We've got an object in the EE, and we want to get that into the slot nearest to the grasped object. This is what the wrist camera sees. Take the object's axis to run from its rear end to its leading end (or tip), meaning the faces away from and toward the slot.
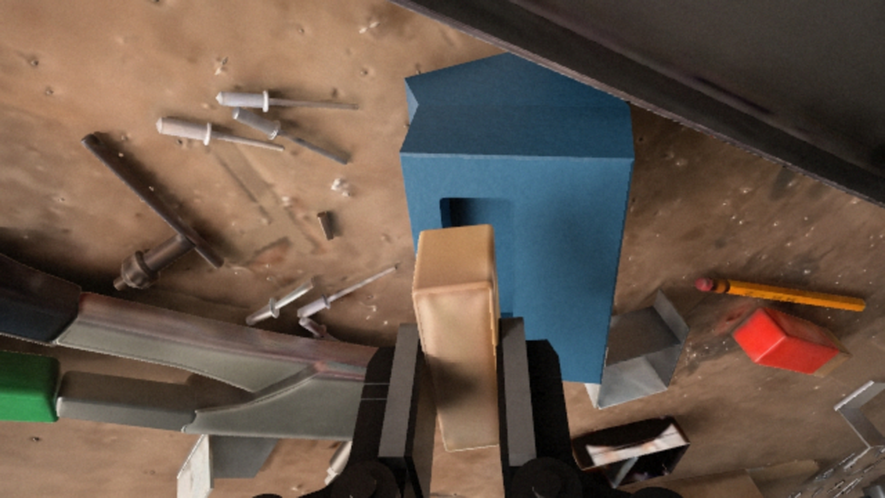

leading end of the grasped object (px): (467, 317)
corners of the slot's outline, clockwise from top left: (438, 195), (511, 198), (513, 341), (454, 337)
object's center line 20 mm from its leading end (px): (465, 379)
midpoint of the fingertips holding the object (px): (464, 367)
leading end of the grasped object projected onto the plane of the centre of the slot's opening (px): (484, 231)
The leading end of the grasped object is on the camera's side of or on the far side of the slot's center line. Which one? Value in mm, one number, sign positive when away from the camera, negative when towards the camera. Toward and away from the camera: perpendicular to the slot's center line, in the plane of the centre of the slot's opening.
-19
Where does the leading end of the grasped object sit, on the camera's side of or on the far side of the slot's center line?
camera's side
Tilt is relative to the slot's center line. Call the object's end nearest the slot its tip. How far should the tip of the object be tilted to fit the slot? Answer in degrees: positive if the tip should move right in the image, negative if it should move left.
+6°
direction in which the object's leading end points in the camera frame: [0.05, -0.62, 0.78]
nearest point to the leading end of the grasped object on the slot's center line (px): (463, 362)
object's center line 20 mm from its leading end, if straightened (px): (455, 382)
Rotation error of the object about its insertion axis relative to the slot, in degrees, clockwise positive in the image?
-2
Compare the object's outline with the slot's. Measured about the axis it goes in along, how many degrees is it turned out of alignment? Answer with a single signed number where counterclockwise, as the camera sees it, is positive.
+2 degrees
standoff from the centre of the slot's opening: 34 mm
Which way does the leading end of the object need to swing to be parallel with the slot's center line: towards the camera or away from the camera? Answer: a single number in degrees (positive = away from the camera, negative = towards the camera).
-5
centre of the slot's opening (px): (479, 276)
